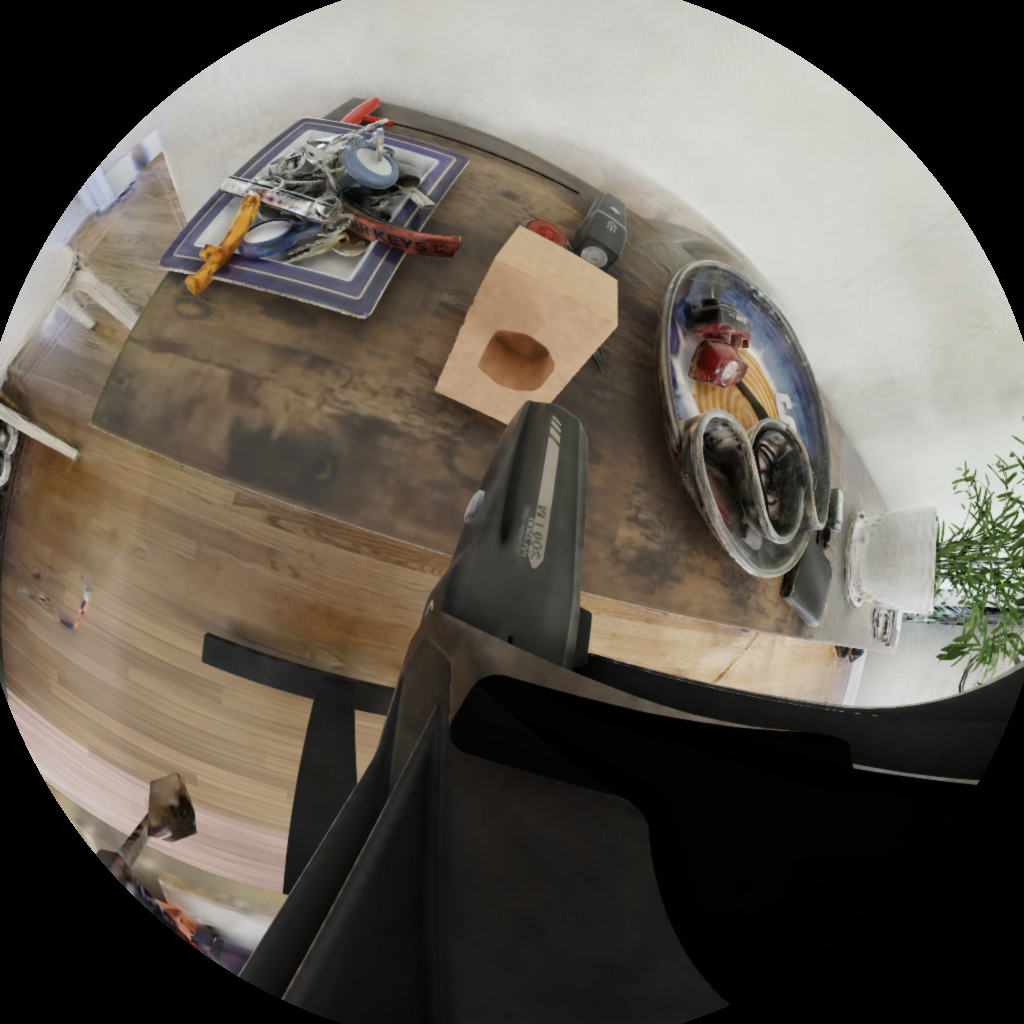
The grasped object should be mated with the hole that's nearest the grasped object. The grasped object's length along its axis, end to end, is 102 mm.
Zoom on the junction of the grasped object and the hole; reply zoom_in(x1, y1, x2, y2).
zoom_in(250, 190, 790, 730)
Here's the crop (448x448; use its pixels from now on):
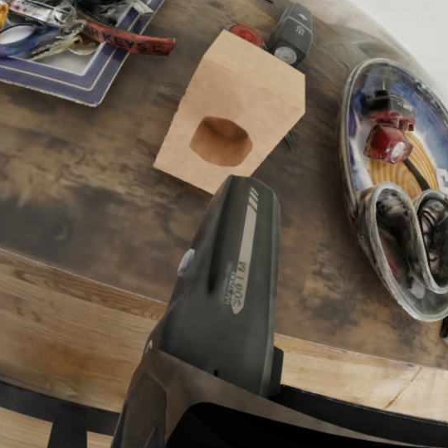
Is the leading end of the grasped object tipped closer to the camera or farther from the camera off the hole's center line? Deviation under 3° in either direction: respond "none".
farther
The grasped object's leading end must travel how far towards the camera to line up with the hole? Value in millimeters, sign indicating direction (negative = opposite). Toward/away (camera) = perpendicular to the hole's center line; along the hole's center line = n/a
-5
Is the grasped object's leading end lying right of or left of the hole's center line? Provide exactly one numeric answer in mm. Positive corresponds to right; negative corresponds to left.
+17
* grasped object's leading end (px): (243, 200)
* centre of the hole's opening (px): (219, 142)
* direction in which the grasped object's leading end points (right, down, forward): [0.19, -0.80, 0.57]
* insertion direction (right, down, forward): [0.21, -0.85, 0.48]
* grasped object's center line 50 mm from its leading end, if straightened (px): (217, 313)
